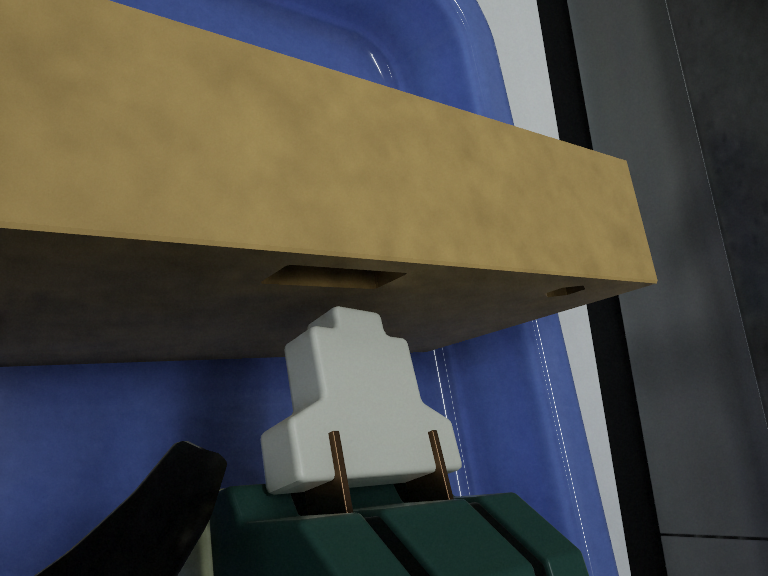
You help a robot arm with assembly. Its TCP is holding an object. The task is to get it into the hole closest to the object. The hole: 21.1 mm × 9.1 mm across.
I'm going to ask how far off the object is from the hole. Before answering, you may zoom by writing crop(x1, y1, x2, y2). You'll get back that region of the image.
crop(70, 170, 470, 570)
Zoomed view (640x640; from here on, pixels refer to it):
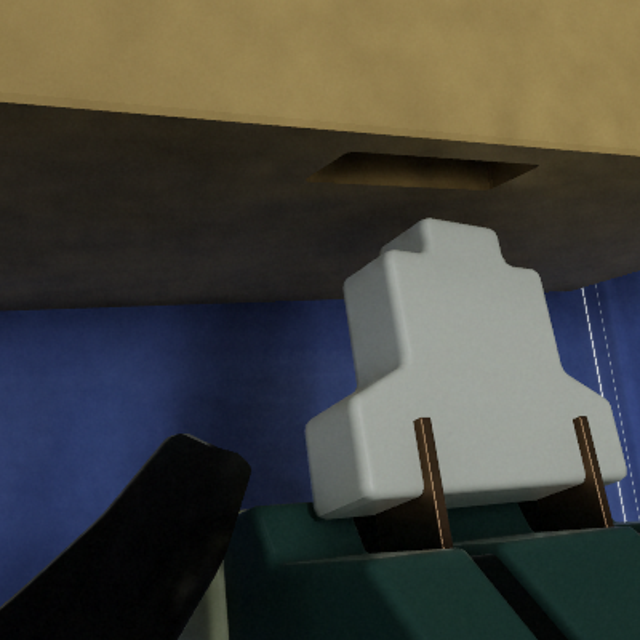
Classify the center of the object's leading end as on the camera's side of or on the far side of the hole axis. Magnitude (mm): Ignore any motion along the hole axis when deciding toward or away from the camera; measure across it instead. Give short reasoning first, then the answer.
Leading end at [437, 237], hole at [426, 173]
Gap along the axis ≈ 4.5 mm
Pushed straight in, it lands at [432, 194]
Its miss has a component of 22.2 px away from the camera
Scale that way ≈ 2.6 px/mm
Offset = 22.2 / 2.6 = 8.5 mm
Answer: far side, 8.5 mm
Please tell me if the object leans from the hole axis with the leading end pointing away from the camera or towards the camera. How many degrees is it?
away, 12°
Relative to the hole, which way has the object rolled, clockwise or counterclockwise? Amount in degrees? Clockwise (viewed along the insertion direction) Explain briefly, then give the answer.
Across its leading end, its midline runs from [398, 231] to [473, 243]
Matched to the hole, that would run from [394, 233] to [477, 240]
So it's rolled about 8° clockwise
Answer: clockwise, 8°
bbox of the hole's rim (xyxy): [301, 151, 542, 190]
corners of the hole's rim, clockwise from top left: [301, 181], [348, 151], [542, 164], [488, 190]
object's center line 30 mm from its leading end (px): [496, 544]
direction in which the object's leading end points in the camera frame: [-0.20, -0.88, 0.43]
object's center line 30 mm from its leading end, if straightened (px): [475, 547]
